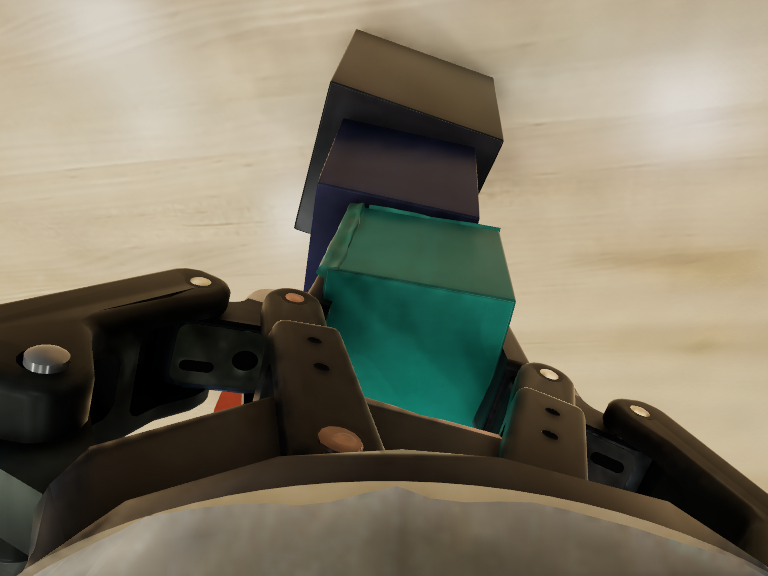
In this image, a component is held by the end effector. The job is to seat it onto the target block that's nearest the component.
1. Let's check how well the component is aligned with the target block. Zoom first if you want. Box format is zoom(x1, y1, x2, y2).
zoom(240, 120, 630, 510)
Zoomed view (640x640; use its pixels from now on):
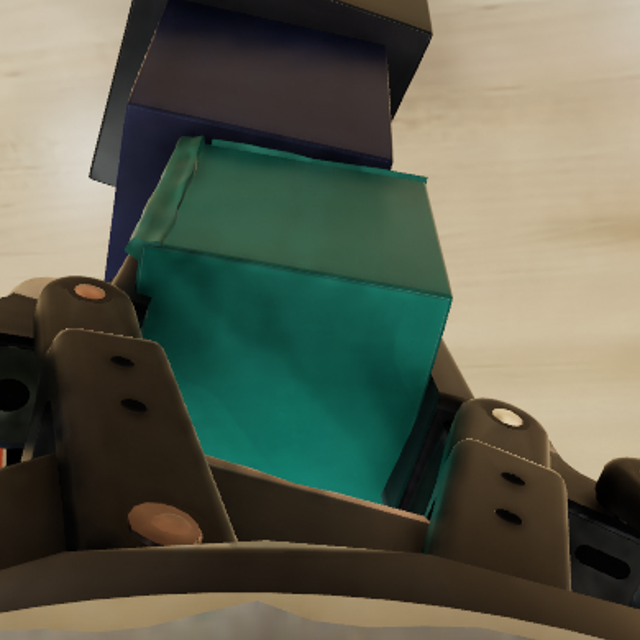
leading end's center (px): (282, 263)
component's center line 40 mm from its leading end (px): (269, 378)
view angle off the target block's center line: 36.9°
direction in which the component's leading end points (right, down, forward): [0.09, -0.45, 0.89]
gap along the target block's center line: 5 mm
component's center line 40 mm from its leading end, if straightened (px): (266, 418)
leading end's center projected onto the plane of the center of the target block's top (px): (284, 246)
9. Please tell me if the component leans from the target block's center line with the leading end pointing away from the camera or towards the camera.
away
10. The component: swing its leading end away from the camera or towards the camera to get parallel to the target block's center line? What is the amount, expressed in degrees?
towards, 11.7°
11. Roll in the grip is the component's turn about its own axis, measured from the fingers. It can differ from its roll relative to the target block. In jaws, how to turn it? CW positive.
+7.3°
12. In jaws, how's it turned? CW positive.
-7.3°
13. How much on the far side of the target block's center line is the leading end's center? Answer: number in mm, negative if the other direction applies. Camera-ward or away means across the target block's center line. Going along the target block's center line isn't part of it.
0
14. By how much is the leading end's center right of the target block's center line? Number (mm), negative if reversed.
+10
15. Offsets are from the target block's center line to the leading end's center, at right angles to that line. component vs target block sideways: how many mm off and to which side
10 mm, right
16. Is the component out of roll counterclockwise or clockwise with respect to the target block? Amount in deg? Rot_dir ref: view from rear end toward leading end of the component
counterclockwise, 3.4°
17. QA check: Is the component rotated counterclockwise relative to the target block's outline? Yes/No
Yes
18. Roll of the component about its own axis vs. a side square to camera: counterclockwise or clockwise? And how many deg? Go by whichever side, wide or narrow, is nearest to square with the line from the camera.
clockwise, 3.9°
